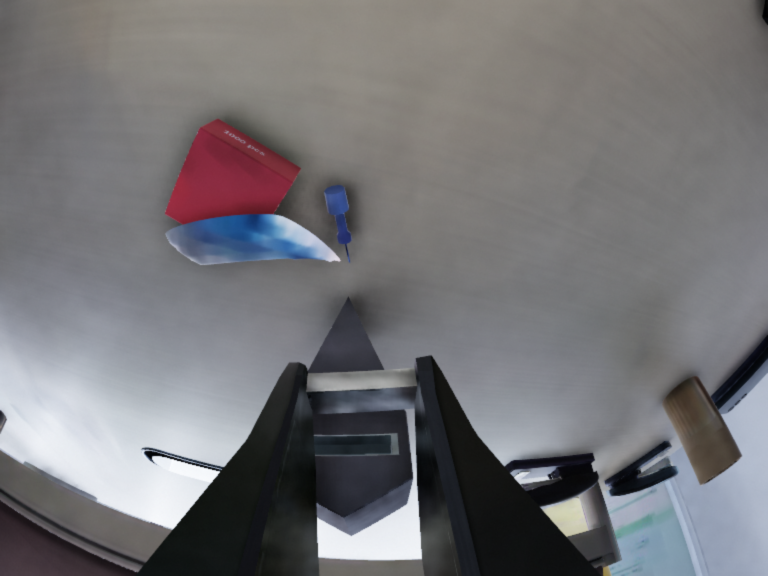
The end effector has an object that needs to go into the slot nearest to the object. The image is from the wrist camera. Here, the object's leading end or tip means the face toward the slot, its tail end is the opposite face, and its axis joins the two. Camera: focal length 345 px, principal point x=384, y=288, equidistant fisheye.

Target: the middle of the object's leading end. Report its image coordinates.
x=365, y=403

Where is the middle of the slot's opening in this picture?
x=344, y=445

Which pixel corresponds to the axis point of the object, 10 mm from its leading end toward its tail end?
x=364, y=382

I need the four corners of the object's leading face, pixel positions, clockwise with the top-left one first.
x=313, y=396, x=416, y=390, x=419, y=408, x=312, y=414

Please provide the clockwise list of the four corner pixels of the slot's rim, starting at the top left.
x=298, y=435, x=390, y=434, x=392, y=453, x=296, y=454

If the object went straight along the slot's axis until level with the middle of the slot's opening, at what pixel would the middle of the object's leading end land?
x=367, y=437

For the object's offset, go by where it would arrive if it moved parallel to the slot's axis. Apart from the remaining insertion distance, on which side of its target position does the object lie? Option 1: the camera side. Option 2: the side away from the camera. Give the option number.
2

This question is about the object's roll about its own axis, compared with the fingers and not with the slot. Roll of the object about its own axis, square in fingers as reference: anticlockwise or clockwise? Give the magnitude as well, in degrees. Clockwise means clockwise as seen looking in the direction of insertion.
anticlockwise, 3 degrees

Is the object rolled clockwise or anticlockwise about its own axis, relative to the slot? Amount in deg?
anticlockwise, 2 degrees

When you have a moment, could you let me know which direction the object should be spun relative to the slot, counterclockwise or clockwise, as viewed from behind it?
Clockwise
